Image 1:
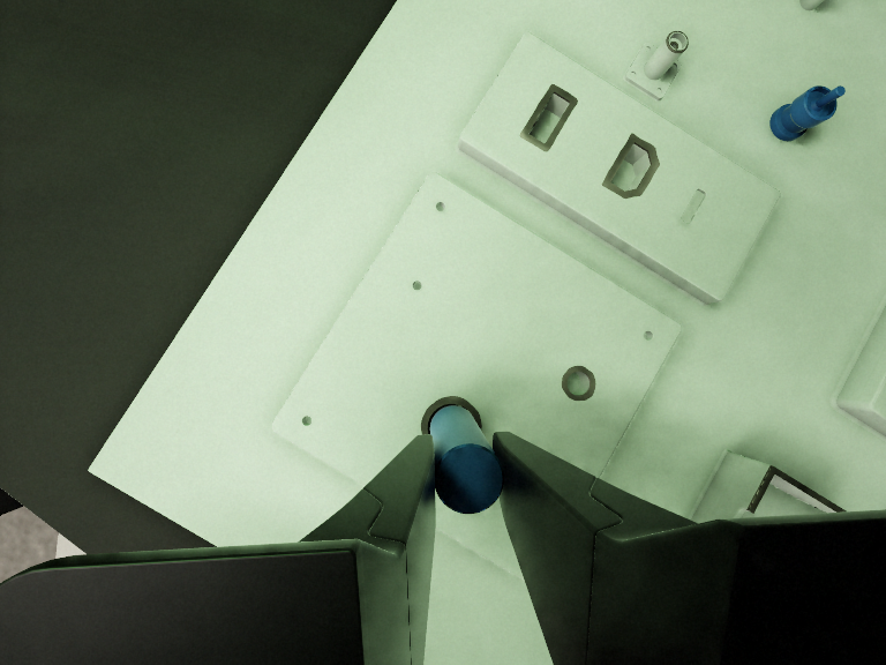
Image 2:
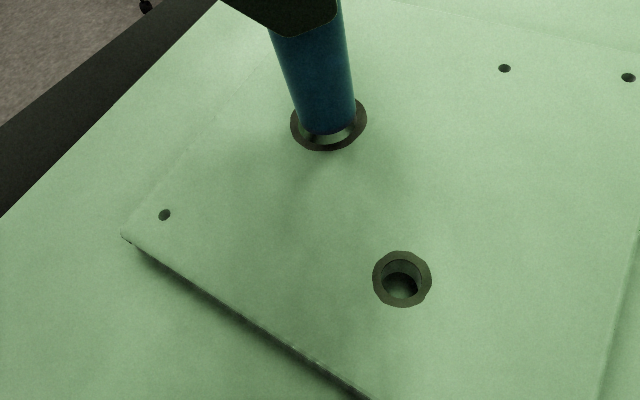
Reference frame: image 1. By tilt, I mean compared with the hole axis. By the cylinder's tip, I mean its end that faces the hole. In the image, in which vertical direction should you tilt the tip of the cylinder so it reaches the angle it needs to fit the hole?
Down
